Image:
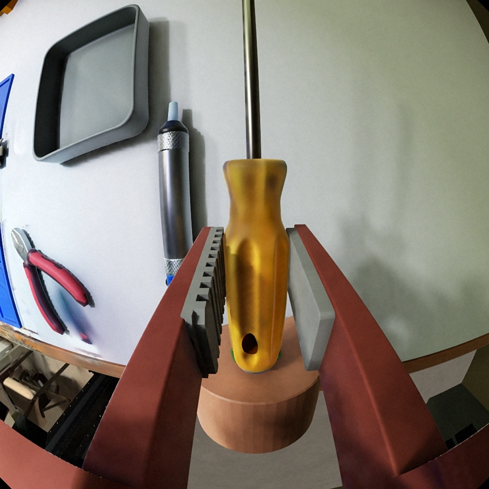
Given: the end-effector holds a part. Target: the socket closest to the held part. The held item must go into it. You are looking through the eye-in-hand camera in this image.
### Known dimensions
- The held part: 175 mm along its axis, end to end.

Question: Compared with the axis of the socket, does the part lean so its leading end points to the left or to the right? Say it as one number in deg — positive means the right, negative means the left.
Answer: 0
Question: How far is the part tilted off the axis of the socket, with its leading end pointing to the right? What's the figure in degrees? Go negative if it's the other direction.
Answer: 0
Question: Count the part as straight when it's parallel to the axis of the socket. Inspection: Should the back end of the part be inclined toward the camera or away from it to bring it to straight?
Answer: The back end should be inclined 7° away from the camera.
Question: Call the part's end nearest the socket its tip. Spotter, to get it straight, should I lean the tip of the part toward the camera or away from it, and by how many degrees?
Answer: Toward the camera, 7°
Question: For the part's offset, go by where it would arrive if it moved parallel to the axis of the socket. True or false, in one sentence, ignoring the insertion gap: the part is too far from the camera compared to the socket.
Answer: False, it is not too far from the camera.
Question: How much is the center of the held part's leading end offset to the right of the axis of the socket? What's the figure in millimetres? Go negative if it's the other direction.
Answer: 0.0
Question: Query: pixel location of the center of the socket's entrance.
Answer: (255, 352)
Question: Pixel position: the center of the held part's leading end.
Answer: (255, 364)
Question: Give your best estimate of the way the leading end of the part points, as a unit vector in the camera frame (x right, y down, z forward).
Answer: [0.03, 0.95, 0.31]
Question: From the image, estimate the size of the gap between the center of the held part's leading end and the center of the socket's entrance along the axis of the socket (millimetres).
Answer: 2.9 mm
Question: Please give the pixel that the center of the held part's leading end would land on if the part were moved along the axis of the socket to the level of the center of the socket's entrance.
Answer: (255, 369)
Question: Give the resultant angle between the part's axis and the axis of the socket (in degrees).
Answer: 7°
